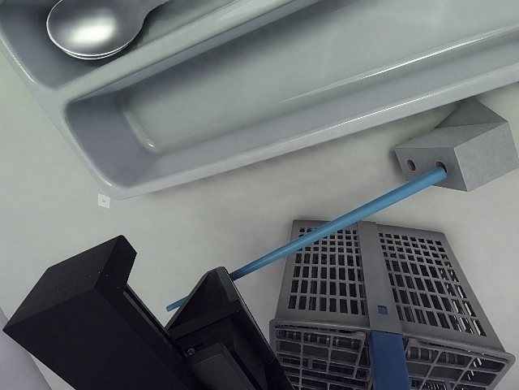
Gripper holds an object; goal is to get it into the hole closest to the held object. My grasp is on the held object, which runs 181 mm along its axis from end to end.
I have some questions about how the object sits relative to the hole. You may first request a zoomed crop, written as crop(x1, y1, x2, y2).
crop(380, 130, 480, 230)
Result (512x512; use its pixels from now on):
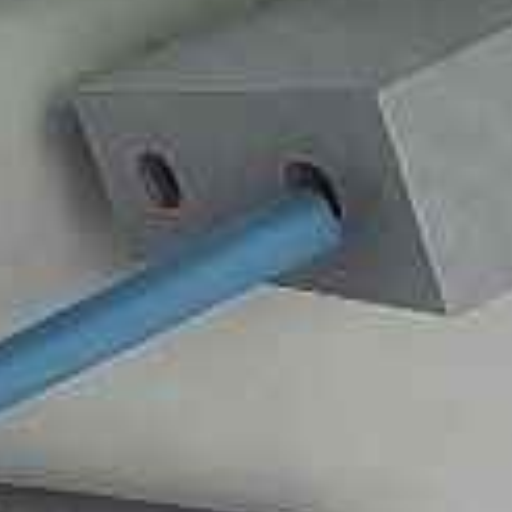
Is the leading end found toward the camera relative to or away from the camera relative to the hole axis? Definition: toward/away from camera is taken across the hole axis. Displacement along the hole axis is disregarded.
toward
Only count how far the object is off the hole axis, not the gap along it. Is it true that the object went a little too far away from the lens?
No
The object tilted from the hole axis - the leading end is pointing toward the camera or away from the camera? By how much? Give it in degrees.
0 degrees
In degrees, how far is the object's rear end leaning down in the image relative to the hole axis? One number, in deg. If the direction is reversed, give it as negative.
1
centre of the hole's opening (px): (310, 194)
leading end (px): (319, 216)
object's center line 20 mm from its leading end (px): (167, 292)
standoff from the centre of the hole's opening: 4.6 mm
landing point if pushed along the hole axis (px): (354, 200)
